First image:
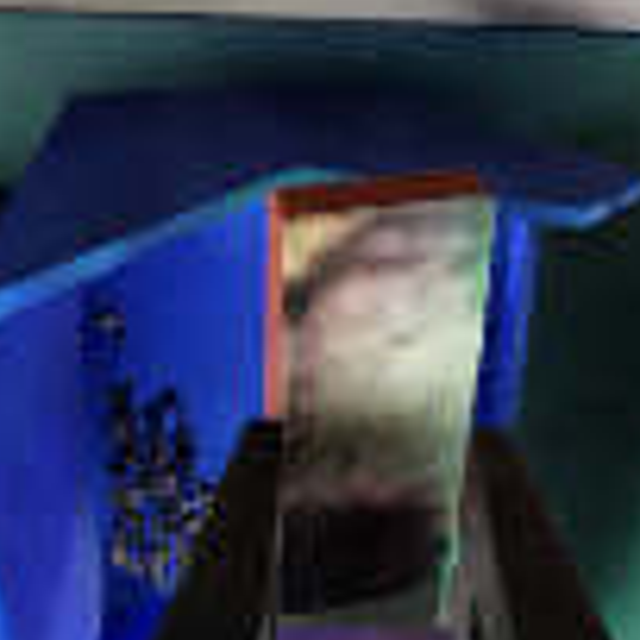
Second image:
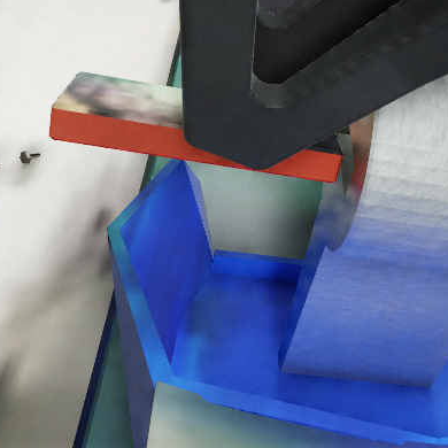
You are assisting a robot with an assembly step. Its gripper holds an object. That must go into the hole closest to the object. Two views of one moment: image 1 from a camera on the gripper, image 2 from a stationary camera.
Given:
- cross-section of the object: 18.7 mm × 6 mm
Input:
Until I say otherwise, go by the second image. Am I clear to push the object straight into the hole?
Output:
Not yet. Turn the object 15° clockwise, as seen from its rear end. Then guide it straight in.
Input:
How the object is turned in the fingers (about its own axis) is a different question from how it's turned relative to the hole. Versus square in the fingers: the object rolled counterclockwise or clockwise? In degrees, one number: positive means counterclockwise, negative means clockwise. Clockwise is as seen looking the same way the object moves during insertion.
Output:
17
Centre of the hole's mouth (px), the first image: [357, 602]
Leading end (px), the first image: [357, 585]
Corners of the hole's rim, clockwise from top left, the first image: [262, 575], [448, 579], [454, 627], [261, 624]
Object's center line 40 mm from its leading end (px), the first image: [379, 262]
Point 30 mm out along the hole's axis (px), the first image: [378, 371]
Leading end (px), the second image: [333, 147]
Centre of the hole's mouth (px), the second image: [345, 147]
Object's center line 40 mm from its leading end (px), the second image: [107, 109]
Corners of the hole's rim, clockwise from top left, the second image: [346, 102], [354, 167], [344, 198], [337, 131]
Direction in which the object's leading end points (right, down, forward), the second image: [0.97, 0.17, 0.18]
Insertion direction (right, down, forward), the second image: [0.97, 0.17, 0.15]
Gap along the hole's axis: 2 mm
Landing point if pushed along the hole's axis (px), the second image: [344, 149]
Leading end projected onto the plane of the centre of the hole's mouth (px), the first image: [356, 600]
